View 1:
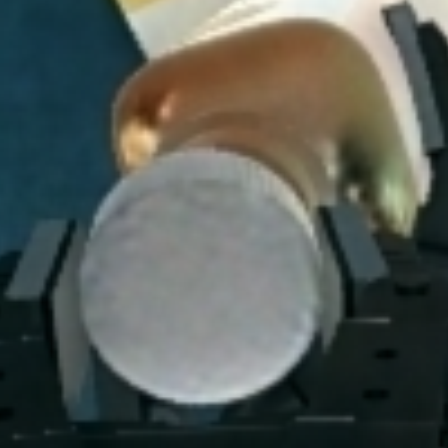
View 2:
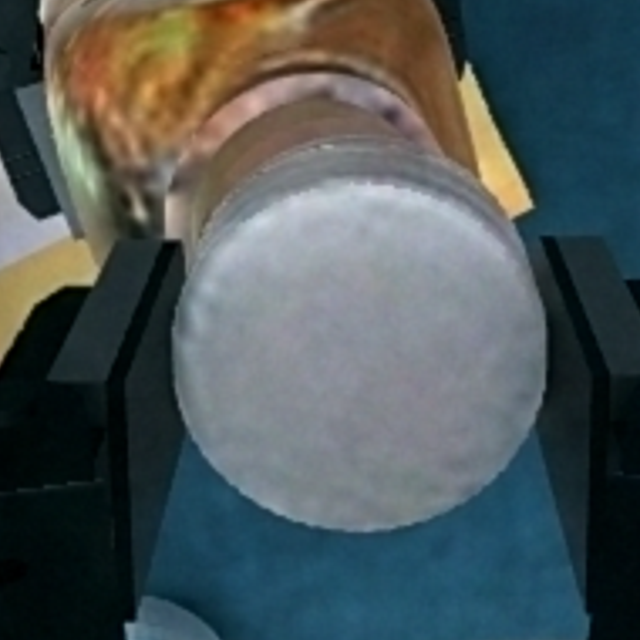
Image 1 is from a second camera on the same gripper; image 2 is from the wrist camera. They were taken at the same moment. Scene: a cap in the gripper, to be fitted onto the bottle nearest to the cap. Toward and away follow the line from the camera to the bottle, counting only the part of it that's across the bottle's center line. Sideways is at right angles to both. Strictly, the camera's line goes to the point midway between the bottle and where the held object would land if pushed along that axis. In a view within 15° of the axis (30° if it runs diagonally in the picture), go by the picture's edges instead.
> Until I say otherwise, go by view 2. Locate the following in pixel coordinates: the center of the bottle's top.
(328, 244)
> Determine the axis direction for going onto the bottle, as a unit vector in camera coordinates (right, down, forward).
[-0.23, -0.20, 0.95]
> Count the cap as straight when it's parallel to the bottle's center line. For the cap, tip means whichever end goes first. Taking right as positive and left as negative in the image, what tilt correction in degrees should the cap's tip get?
-11°
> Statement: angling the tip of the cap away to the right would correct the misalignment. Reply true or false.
false
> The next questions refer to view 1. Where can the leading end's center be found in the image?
(201, 259)
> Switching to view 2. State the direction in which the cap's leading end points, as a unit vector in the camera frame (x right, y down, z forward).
[-0.02, -0.20, 0.98]
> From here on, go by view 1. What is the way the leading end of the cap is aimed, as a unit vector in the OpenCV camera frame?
[0.03, -0.27, 0.96]
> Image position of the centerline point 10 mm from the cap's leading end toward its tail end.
(201, 280)
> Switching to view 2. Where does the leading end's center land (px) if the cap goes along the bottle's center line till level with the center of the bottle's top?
(329, 244)
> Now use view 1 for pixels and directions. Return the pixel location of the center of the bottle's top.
(223, 226)
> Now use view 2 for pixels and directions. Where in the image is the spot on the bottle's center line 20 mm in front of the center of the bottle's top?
(362, 306)
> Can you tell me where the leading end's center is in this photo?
(360, 299)
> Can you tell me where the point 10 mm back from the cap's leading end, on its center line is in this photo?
(360, 335)
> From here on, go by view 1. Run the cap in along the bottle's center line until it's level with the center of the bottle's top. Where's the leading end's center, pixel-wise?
(222, 226)
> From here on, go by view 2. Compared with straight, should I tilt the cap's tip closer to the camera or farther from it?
Closer to the camera.
